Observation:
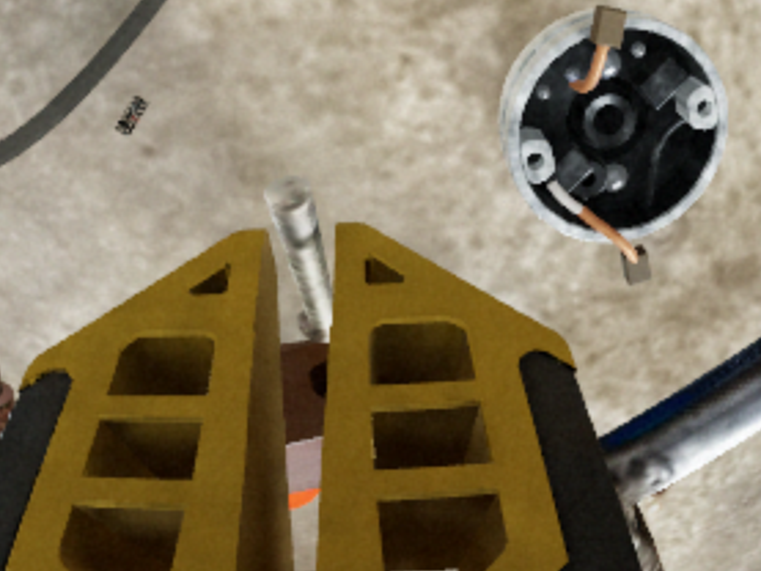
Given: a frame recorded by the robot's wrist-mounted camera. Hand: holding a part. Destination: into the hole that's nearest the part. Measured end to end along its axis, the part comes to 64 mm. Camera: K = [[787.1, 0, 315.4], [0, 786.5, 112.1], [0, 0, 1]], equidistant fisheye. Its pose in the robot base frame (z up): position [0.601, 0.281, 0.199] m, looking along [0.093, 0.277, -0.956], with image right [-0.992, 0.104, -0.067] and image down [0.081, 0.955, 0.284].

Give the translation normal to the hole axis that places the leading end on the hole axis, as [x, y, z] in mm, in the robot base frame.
[0.5, -1.0, -1.7]
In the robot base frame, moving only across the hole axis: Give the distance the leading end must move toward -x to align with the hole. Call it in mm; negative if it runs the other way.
-0.5
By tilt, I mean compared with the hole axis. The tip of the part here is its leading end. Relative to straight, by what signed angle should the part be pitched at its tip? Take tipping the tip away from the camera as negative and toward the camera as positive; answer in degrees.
+15°
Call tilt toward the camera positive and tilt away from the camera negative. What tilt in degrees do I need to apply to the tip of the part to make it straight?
+15°
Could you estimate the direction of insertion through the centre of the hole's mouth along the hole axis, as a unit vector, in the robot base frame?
[0.00, 0.87, -0.50]
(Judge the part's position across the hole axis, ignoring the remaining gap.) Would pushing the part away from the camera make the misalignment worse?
No
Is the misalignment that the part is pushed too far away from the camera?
No
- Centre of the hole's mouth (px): [337, 378]
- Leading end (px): [324, 324]
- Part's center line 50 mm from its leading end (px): [299, 234]
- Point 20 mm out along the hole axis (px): [327, 337]
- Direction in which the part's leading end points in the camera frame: [0.07, 0.48, 0.88]
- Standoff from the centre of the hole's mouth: 29.6 mm
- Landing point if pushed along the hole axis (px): [340, 386]
